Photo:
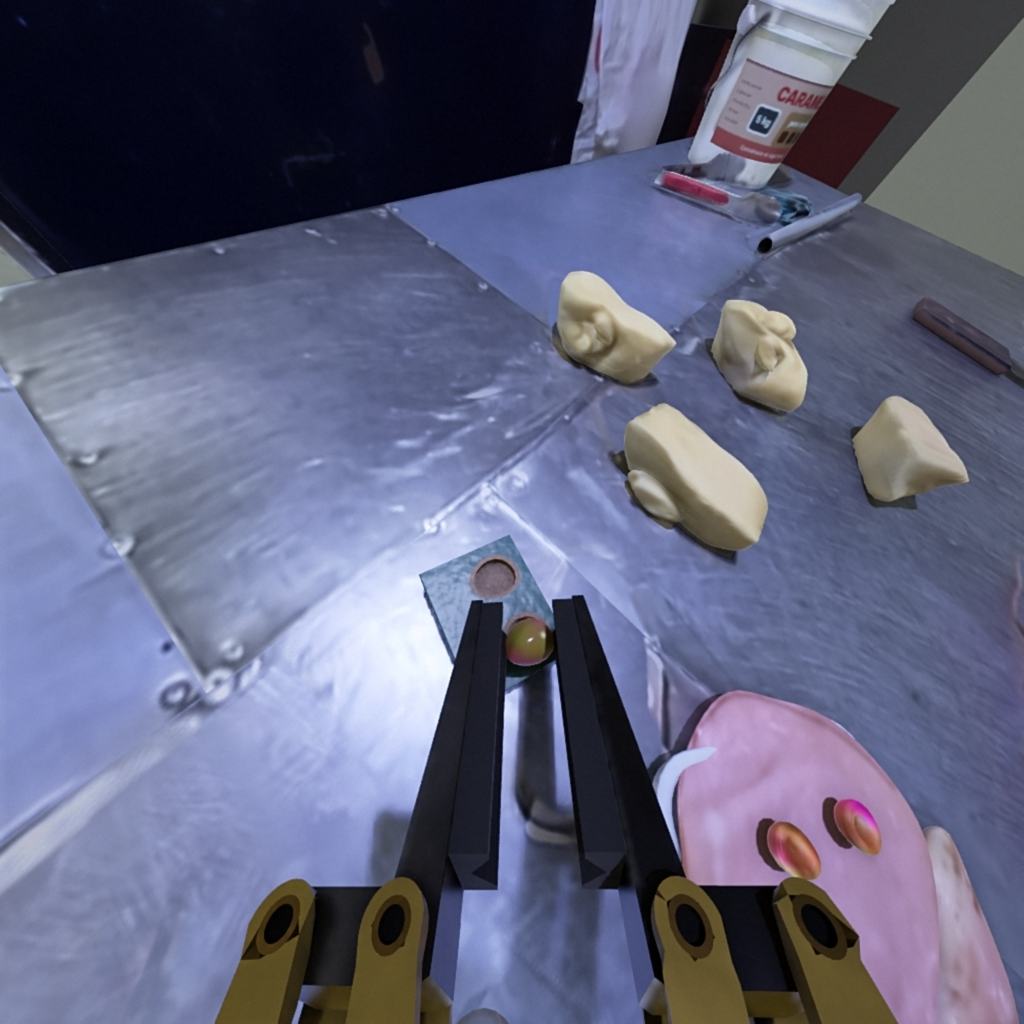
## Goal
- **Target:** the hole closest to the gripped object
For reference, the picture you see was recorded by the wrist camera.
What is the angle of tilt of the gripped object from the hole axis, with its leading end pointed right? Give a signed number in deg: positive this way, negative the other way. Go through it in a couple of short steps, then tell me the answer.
Leading end at (528, 643)
10 mm back along its center line: (534, 638)
If it were straight, that would be at (533, 641)
The difference has a component of 0.8 px right
At about 2.62 px/mm, that's 0.8 / 2.62 = 0.3 mm
Its rear end leans asin(0.3 / 10) = 2° that way, so its leading end points left
=> -2
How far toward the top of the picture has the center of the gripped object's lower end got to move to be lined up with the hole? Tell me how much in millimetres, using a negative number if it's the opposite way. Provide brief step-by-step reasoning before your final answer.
Leading end at (528, 643), hole at (525, 638)
Gap along the axis ≈ 25.6 mm
Pushed straight in, it lands at (517, 648)
Its miss has a component of 10.5 px toward the bottom of the picture
Scale that way ≈ 2.27 px/mm
Offset = 10.5 / 2.27 = 4.6 mm
=> 4.6
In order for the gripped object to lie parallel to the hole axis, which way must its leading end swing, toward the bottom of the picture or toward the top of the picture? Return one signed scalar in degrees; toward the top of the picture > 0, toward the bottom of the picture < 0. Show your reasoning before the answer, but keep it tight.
Leading end at (528, 643)
10 mm back along its center line: (534, 638)
If it were straight, that would be at (533, 641)
The difference has a component of 3.1 px toward the top of the picture
At about 2.88 px/mm, that's 3.1 / 2.88 = 1.1 mm
Its rear end leans asin(1.1 / 10) = 6° that way, so its leading end points toward the bottom of the picture
=> 6
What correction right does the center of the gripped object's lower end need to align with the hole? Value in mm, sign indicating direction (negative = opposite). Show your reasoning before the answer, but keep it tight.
Leading end at (528, 643), hole at (525, 638)
Gap along the axis ≈ 25.6 mm
Pushed straight in, it lands at (517, 648)
Its miss has a component of 8.5 px left
Scale that way ≈ 2.07 px/mm
Offset = 8.5 / 2.07 = 4.1 mm
=> 4.1
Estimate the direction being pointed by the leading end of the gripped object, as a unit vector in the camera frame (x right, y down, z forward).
[-0.19, 0.54, 0.82]
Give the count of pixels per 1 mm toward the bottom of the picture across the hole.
2.2
